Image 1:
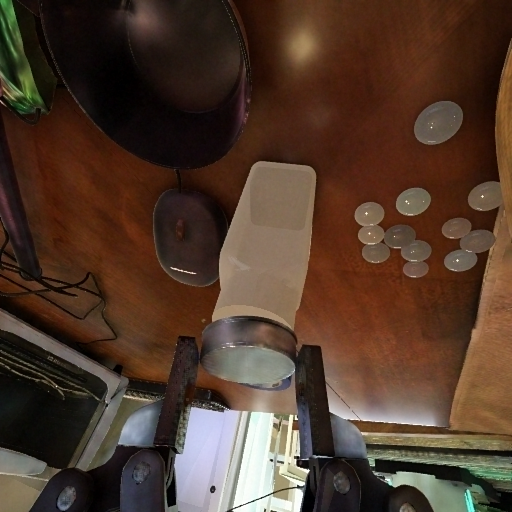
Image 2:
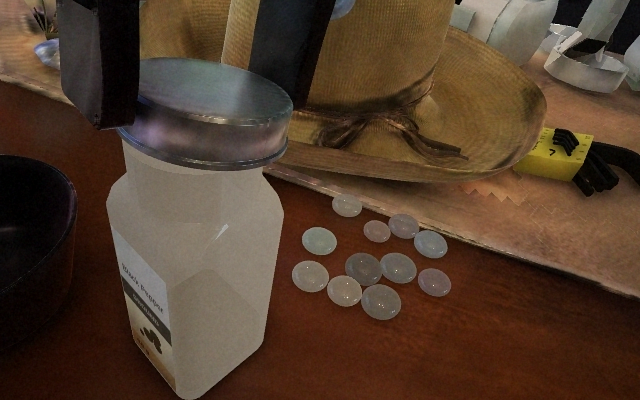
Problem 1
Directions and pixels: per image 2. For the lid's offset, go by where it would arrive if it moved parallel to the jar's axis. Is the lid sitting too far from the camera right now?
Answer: No
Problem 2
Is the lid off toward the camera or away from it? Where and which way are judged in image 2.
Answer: toward
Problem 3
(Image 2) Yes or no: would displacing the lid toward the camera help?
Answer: No
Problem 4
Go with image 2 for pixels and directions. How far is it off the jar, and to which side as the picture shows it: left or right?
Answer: 2.4 mm to the right
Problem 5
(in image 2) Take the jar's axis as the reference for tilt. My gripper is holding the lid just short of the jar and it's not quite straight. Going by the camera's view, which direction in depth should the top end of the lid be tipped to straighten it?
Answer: Toward the camera
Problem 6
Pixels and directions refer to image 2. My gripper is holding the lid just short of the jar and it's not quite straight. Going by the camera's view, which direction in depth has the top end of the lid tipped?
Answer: Away from the camera
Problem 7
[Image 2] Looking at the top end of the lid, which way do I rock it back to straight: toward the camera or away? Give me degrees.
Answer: Toward the camera, 6°
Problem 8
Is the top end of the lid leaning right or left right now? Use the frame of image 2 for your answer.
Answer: Right
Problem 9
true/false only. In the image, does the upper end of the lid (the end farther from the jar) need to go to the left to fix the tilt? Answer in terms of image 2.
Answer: true
